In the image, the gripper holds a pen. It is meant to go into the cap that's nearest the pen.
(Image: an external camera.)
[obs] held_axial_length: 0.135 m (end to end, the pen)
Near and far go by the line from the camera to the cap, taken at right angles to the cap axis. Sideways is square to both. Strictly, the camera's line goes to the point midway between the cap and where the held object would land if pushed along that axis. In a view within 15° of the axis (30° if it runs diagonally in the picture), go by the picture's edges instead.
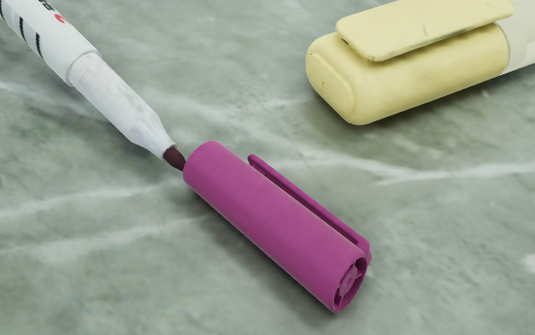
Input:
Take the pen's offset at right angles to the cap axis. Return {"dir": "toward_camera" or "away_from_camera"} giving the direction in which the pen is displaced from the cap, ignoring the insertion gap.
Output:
{"dir": "toward_camera"}
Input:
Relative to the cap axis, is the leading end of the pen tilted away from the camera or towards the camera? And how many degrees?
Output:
away, 7 degrees
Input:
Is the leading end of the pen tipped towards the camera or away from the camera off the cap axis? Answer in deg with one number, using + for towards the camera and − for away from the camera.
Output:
-7
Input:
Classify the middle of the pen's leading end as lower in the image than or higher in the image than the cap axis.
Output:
lower
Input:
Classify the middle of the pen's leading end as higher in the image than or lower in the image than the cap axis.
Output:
lower
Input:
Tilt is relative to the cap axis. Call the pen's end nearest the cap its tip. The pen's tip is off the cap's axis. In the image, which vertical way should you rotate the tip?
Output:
Up
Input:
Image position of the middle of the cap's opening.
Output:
(202, 162)
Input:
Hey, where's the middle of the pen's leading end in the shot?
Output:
(186, 170)
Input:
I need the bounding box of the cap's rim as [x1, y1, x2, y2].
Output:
[185, 143, 220, 182]
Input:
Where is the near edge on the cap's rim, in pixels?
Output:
(192, 154)
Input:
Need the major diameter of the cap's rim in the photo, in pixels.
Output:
45 px
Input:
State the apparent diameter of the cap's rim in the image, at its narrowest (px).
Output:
25 px
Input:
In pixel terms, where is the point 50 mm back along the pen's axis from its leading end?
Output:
(45, 30)
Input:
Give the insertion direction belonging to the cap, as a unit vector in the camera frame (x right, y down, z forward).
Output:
[0.62, 0.54, -0.56]
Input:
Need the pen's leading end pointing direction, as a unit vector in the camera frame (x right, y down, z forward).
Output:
[0.62, 0.64, -0.45]
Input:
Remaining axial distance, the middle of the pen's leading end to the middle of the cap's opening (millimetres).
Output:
0.9 mm
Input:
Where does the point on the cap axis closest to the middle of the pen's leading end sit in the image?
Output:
(200, 160)
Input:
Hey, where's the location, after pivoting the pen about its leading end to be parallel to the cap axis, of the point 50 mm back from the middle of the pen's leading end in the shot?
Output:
(48, 54)
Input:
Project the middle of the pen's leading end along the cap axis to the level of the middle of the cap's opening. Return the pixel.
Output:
(189, 172)
